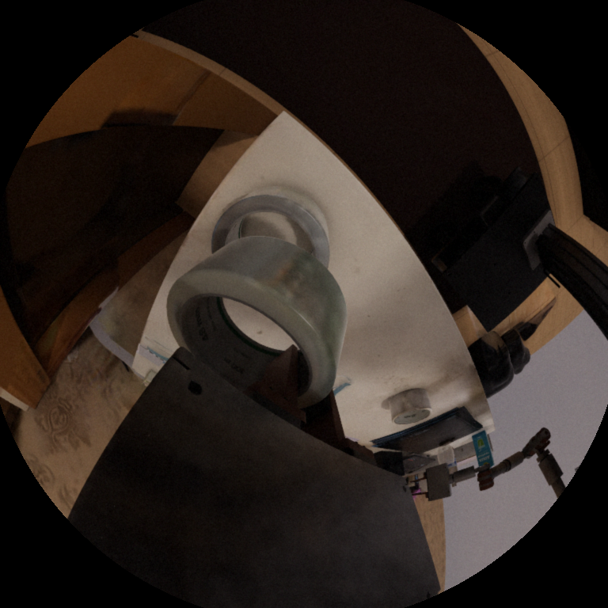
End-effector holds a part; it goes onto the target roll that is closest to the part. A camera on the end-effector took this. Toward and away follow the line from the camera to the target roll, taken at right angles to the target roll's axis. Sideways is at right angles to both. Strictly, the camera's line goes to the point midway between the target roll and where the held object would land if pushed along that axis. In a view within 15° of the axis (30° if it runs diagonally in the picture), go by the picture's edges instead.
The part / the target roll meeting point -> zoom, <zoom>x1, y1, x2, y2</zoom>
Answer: <zoom>90, 180, 360, 450</zoom>
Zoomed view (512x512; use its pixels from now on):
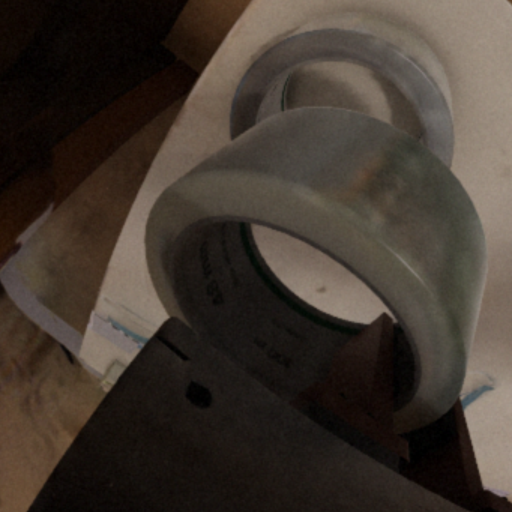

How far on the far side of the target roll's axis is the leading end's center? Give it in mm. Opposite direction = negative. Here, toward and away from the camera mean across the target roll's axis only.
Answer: +11.5

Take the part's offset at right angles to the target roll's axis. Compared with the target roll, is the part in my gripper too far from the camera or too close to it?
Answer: It's too far from the camera.

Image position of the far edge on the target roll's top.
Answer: (308, 230)

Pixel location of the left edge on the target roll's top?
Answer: (229, 108)

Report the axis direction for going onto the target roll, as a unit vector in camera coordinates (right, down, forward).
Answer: [0.07, -0.63, 0.78]

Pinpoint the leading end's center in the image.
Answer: (341, 246)

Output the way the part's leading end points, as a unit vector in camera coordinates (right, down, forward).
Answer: [0.27, -0.56, 0.78]

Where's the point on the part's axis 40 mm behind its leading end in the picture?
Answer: (291, 323)

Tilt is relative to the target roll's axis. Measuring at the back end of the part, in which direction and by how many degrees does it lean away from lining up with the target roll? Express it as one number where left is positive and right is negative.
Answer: +12.4°

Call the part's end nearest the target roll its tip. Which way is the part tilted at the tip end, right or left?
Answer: Right

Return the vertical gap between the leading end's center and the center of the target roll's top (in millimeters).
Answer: 48.7 mm

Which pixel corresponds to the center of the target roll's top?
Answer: (335, 145)

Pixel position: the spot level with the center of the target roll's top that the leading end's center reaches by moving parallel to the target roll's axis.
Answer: (361, 178)

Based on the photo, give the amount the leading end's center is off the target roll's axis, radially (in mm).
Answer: 19.6 mm
